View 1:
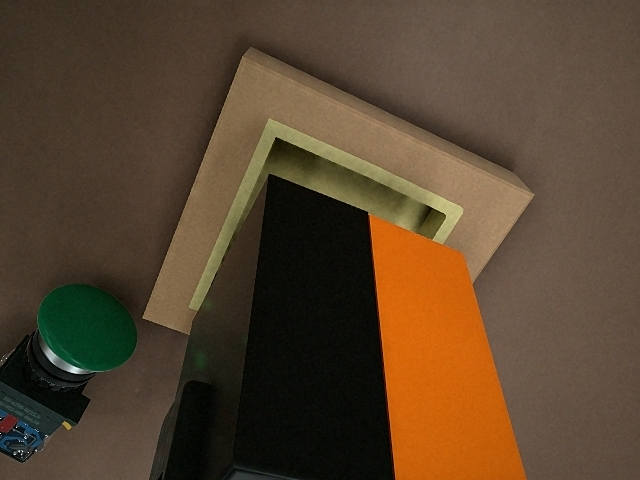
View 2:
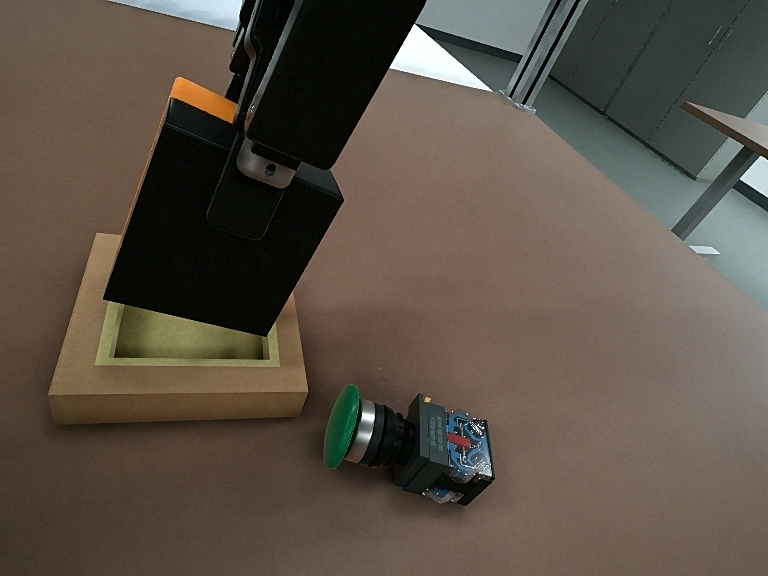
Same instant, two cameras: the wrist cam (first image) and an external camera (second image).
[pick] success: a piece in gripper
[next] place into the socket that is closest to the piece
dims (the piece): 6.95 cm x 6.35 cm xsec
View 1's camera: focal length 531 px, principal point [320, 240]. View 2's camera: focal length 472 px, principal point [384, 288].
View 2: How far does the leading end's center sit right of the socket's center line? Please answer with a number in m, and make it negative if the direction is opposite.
-0.0029
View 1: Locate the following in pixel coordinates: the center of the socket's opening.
[320, 259]
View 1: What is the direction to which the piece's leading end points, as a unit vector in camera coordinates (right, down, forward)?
[0.00, -0.68, 0.73]
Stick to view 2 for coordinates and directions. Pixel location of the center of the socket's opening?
[196, 309]
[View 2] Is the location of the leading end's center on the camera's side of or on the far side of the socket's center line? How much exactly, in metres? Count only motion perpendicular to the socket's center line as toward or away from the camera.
Camera's side, 0.0020 m
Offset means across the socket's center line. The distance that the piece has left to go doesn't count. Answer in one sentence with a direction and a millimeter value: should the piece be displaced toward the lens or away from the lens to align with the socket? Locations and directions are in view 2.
It should be displaced 2.0 mm away from the lens.
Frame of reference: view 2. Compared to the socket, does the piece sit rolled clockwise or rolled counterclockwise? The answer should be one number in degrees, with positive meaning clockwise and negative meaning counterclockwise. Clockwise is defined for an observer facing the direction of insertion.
1
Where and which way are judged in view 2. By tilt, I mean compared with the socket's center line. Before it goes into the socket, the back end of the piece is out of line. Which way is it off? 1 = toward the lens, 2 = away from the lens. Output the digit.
2
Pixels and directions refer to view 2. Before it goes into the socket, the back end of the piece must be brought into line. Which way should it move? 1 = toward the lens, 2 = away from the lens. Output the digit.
1
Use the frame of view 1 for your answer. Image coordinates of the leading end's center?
[319, 285]
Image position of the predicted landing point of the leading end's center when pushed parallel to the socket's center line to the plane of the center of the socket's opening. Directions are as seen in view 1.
[319, 251]
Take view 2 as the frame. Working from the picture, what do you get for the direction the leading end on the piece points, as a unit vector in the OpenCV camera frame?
[-0.51, 0.75, 0.42]
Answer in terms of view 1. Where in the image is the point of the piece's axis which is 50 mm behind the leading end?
[318, 432]
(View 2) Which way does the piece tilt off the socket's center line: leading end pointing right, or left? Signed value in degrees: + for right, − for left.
-14
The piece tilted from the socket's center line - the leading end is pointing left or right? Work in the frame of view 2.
Left
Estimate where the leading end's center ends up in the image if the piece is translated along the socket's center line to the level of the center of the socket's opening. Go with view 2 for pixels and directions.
[190, 311]
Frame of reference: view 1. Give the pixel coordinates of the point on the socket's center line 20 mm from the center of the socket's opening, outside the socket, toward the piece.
[321, 289]
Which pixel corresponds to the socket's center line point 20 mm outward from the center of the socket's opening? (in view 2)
[199, 281]
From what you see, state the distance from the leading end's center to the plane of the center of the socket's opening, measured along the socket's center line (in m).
0.0232 m
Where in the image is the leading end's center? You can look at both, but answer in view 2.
[193, 278]
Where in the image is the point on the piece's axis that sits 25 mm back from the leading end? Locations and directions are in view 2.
[212, 237]
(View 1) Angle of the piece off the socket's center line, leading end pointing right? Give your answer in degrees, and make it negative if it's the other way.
1
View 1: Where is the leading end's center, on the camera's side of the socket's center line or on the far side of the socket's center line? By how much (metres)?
Camera's side, 0.0035 m
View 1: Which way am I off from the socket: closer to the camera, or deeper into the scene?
Closer to the camera.
